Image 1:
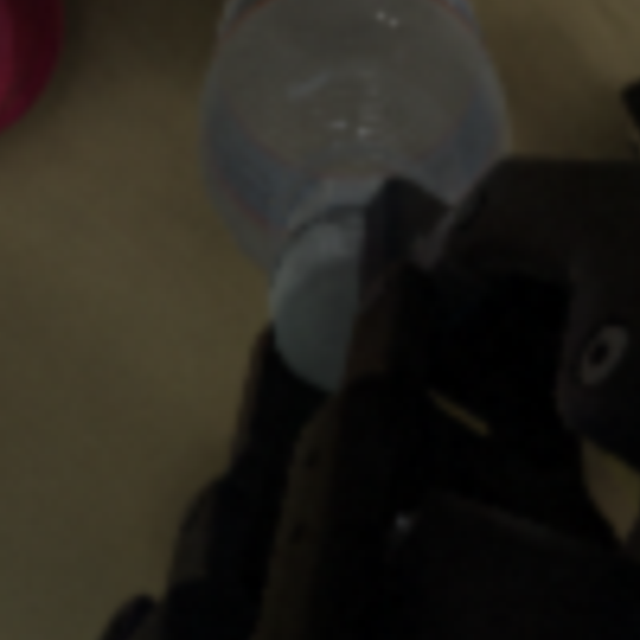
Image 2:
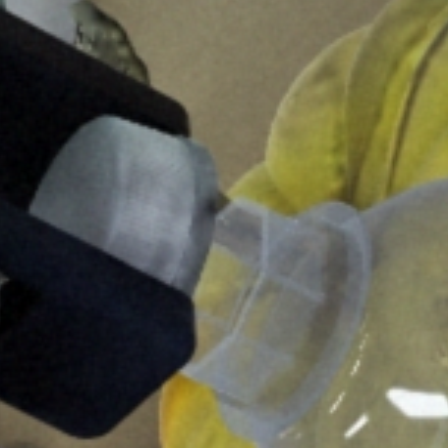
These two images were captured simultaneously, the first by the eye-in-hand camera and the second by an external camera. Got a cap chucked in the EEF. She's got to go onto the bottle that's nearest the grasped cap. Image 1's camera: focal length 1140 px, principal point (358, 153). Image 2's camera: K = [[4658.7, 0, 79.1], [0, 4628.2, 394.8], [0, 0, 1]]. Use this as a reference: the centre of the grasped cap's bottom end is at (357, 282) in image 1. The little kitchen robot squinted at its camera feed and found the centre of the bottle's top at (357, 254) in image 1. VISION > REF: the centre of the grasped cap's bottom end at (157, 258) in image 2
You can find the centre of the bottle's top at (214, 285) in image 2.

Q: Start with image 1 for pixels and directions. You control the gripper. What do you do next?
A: Swing the cap's tail end 3.8° to the left and 2.0° toward the viewer, pivoting on its leading end. Then slide it straight on.
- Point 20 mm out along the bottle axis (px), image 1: (360, 320)
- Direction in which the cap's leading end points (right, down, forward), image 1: [-0.09, -0.45, 0.89]
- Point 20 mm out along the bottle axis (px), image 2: (72, 222)
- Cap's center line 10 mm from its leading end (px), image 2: (82, 230)
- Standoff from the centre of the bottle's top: 8 mm
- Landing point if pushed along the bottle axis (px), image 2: (213, 283)
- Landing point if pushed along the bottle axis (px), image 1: (356, 258)
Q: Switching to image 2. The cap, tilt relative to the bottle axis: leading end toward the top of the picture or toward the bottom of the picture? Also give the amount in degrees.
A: 3.7° up
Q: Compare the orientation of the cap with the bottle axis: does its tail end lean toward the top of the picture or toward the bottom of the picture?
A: Down
